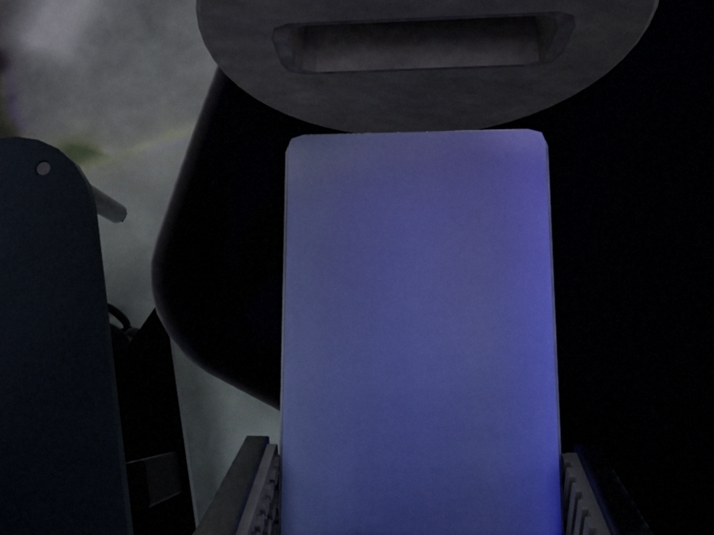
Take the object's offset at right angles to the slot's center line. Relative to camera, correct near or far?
Near

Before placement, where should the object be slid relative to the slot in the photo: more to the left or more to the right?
It should be slid more to the right.

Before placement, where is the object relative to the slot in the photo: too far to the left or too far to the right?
It's too far to the left.

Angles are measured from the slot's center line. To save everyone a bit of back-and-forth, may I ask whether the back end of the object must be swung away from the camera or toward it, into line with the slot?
Toward

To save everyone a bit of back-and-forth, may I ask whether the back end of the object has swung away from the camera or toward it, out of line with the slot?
Away

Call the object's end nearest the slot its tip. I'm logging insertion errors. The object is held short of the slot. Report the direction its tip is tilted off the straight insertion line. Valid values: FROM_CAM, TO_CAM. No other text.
TO_CAM
